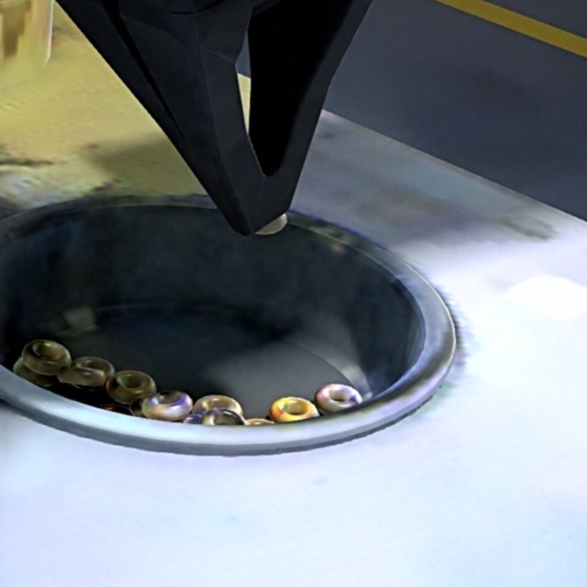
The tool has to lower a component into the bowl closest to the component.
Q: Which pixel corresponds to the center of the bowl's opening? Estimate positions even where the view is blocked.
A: [193, 304]
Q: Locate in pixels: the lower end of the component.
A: [261, 224]
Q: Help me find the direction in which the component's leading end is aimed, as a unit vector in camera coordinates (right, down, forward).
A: [-0.08, 0.87, 0.48]
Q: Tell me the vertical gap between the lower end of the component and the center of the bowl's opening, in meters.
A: 0.015 m
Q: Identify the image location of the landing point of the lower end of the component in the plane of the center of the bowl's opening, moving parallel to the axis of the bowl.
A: [254, 284]
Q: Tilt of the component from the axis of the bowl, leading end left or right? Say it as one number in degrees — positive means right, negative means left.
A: 2
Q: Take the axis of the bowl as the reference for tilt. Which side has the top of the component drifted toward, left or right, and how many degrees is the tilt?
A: Left, 2°
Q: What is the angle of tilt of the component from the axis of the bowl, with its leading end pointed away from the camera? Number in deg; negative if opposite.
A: 1
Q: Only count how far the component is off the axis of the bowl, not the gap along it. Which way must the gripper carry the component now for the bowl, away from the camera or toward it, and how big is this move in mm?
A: Toward the camera, 13 mm.
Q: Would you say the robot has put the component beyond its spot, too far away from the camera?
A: Yes
